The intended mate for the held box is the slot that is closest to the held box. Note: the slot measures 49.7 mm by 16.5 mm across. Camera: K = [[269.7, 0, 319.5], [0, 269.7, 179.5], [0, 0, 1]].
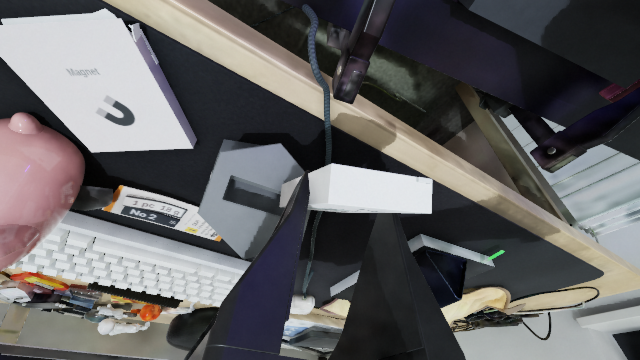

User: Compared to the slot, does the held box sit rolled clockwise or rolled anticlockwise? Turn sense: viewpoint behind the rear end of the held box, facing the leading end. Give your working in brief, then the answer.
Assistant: Across its leading end, its midline runs from (313, 210) to (314, 188)
Matched to the slot, that would run from (311, 209) to (316, 188)
So it's rolled about 11° anticlockwise
Final answer: anticlockwise

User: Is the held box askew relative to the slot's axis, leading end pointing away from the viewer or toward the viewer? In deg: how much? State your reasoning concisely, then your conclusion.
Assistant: If it were straight, the held box would be seen about 24° from end-on
It's seen about 20° from end-on
Its rear end leans 24 - 20 = 4° toward the viewer, so its leading end points away from the viewer
Final answer: away, 4°

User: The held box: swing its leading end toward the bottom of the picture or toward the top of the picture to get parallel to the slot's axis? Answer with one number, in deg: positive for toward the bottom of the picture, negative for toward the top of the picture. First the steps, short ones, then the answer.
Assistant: Leading end at (314, 199)
50 mm back along its center line: (344, 195)
If it were straight, that would be at (350, 196)
The difference has a component of 1.9 px toward the top of the picture
At about 1.86 px/mm, that's 1.9 / 1.86 = 1.0 mm
Its rear end leans asin(1.0 / 50) = 1° that way, so its leading end points toward the bottom of the picture
Final answer: -1

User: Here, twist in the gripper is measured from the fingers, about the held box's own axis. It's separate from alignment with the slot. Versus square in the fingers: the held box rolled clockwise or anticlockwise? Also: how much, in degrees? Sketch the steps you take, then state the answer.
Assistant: Across its leading end, its midline runs from (313, 210) to (314, 188)
Square in the fingers, that would run from (310, 209) to (317, 189)
So it's rolled about 12° anticlockwise
Final answer: anticlockwise, 12°

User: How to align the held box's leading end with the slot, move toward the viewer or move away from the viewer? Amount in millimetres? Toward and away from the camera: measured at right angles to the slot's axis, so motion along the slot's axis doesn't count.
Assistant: toward, 34.8 mm

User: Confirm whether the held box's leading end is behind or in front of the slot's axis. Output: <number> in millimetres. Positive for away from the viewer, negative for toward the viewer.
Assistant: 34.8

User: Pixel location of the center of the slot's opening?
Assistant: (263, 198)

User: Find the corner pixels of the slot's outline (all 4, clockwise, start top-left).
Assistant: (230, 174), (300, 197), (293, 220), (222, 199)

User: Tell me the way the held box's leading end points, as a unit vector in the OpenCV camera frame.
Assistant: [-0.35, 0.11, 0.93]

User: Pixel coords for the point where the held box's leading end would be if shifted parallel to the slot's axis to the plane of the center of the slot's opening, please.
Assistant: (311, 199)

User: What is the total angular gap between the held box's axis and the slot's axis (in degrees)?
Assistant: 4°
